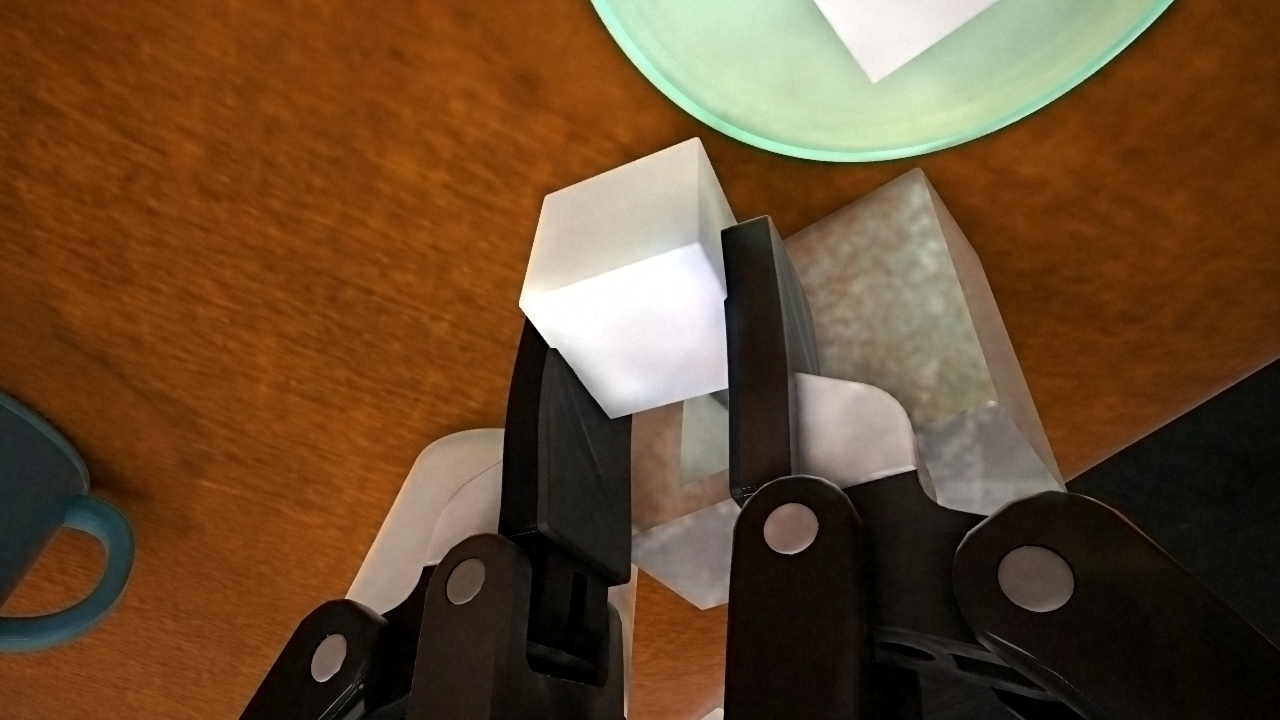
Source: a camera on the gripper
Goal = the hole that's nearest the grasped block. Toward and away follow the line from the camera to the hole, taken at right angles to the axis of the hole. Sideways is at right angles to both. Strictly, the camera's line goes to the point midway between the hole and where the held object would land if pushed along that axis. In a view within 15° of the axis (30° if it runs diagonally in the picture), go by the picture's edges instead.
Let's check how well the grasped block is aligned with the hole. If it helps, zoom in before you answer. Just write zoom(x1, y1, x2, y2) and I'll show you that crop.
zoom(370, 100, 850, 580)
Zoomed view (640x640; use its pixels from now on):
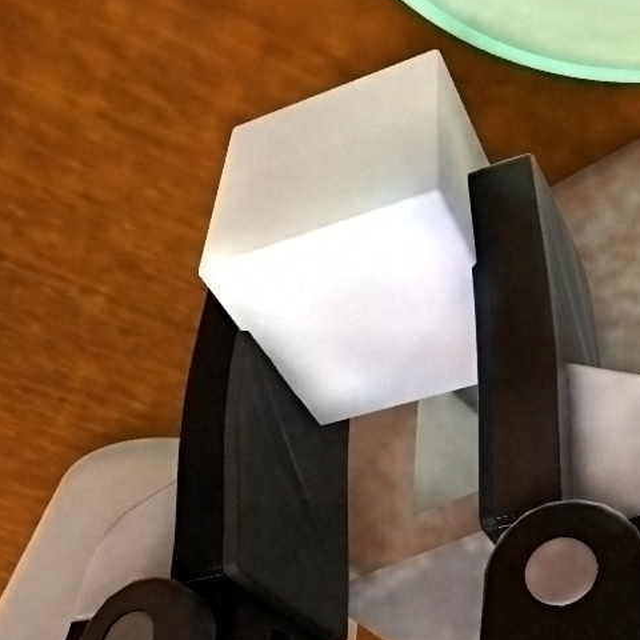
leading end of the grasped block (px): (418, 320)
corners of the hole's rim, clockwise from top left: (420, 361), (584, 279), (602, 440), (411, 517)
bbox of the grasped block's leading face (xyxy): [313, 220, 530, 430]
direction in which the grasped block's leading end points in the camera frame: [0.42, 0.65, 0.64]
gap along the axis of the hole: 16 mm
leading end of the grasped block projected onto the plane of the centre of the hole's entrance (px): (498, 398)
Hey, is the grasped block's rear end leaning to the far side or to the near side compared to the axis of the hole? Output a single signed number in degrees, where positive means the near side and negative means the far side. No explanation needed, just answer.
+9
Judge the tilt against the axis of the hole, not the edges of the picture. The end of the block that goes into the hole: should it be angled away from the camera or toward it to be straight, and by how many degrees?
Toward the camera, 9°
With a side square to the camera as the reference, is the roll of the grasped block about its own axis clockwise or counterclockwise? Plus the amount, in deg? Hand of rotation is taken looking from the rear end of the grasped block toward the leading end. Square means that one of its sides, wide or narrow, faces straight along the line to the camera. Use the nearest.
clockwise, 21°
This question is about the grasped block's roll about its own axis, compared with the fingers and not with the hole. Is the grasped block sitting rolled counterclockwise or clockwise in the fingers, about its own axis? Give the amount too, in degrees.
counterclockwise, 2°
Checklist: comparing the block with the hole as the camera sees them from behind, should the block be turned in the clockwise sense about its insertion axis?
Yes
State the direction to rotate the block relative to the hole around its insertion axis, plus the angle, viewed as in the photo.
clockwise, 2°
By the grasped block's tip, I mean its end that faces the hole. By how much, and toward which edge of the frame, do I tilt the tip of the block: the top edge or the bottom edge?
12° toward the top edge
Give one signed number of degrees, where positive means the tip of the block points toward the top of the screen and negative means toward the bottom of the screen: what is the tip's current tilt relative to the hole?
-12
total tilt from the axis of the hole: 15°
